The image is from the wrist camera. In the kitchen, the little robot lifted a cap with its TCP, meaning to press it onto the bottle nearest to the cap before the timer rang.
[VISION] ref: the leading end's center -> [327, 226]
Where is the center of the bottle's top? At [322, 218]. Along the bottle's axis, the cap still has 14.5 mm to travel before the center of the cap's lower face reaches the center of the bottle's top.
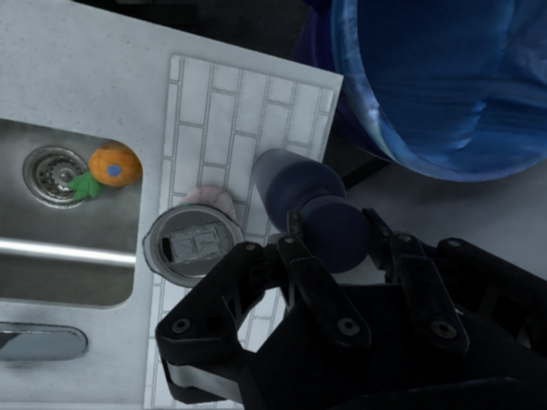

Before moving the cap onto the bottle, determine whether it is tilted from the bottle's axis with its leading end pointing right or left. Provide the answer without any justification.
Right
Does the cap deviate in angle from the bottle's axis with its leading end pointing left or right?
Right
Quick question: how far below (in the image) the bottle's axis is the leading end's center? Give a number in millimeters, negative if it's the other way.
1
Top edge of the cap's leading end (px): [328, 194]
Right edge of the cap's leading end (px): [359, 226]
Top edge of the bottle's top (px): [324, 193]
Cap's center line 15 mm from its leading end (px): [331, 233]
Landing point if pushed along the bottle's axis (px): [320, 219]
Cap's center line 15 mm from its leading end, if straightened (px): [335, 234]
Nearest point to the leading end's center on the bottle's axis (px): [329, 225]
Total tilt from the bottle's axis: 10 degrees
